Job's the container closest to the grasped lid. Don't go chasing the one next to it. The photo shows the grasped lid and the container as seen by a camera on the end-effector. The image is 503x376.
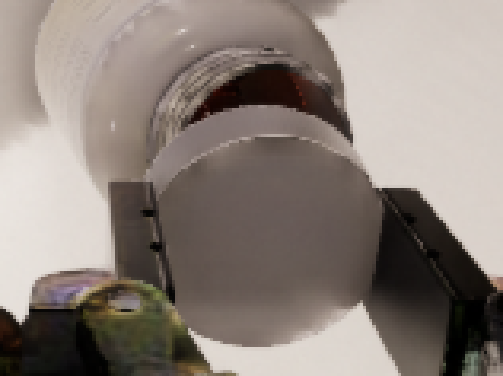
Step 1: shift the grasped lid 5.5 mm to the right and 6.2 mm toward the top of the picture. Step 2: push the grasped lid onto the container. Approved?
Not yet. Swing the grasped lid's back end 11° to the right and 10° toward the top of the picture, pivoting on its leading end. Then make that move, and push it straight on.
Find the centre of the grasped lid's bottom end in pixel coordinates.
(253, 212)
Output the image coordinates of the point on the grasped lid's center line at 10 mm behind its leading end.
(263, 243)
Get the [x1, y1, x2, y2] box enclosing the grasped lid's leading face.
[137, 105, 371, 310]
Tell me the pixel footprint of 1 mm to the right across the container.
5.3
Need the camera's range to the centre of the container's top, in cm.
18.5 cm
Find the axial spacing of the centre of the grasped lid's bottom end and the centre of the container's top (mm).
10.3
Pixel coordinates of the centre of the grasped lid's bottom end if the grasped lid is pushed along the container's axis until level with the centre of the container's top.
(232, 193)
